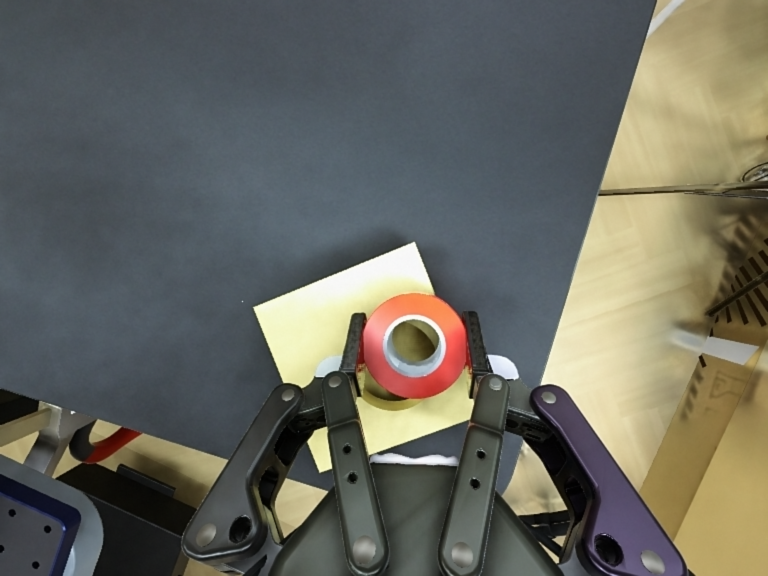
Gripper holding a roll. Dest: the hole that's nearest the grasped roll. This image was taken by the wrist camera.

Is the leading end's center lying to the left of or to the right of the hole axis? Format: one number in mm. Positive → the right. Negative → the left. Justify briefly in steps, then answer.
Leading end at (415, 337), hole at (392, 365)
Gap along the axis ≈ 3.4 mm
Pushed straight in, it lands at (415, 336)
Its miss has a component of 22.8 px to the right
Scale that way ≈ 1.76 px/mm
Offset = 22.8 / 1.76 = 13.0 mm
Final answer: 13.0
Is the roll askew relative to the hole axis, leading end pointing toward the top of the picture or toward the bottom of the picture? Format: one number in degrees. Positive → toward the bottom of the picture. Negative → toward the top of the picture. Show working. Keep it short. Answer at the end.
Leading end at (415, 337)
20 mm back along its center line: (414, 344)
If it were straight, that would be at (416, 345)
The difference has a component of 0.9 px toward the top of the picture
At about 2.0 px/mm, that's 0.9 / 2.0 = 0.4 mm
Its tail end leans asin(0.4 / 20) = 1° that way, so its leading end points toward the bottom of the picture
Final answer: 1
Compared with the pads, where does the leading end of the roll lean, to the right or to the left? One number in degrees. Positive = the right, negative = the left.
1
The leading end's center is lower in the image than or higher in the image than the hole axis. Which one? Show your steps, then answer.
Leading end at (415, 337), hole at (392, 365)
Gap along the axis ≈ 3.4 mm
Pushed straight in, it lands at (415, 336)
Its miss has a component of 29.3 px toward the top of the picture
Scale that way ≈ 1.74 px/mm
Offset = 29.3 / 1.74 = 16.8 mm
Final answer: Higher
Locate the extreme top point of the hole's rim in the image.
(392, 319)
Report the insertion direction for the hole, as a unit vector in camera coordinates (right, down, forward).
[0.07, -0.04, 1.00]
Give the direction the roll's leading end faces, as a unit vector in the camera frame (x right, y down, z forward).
[0.13, -0.01, 0.99]
